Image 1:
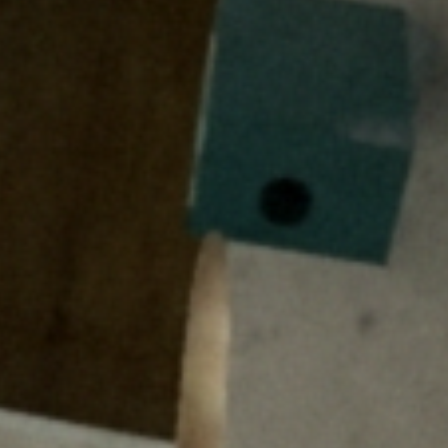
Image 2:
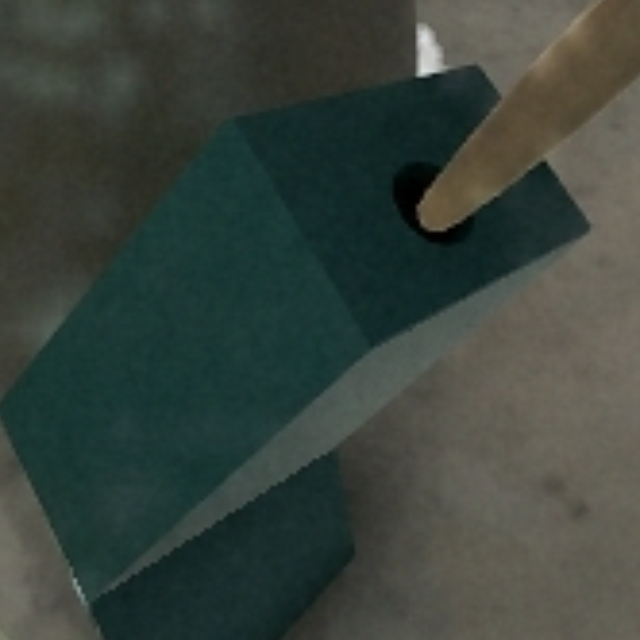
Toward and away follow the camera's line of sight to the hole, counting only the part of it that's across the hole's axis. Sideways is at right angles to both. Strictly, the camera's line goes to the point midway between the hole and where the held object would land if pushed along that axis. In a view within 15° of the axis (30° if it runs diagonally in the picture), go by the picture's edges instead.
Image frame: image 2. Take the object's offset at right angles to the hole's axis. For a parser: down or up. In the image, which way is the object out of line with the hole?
down
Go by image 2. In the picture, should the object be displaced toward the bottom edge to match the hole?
No
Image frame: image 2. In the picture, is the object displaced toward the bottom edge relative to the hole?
Yes
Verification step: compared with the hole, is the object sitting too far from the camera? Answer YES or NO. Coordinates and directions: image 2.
NO
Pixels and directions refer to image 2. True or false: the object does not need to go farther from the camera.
False
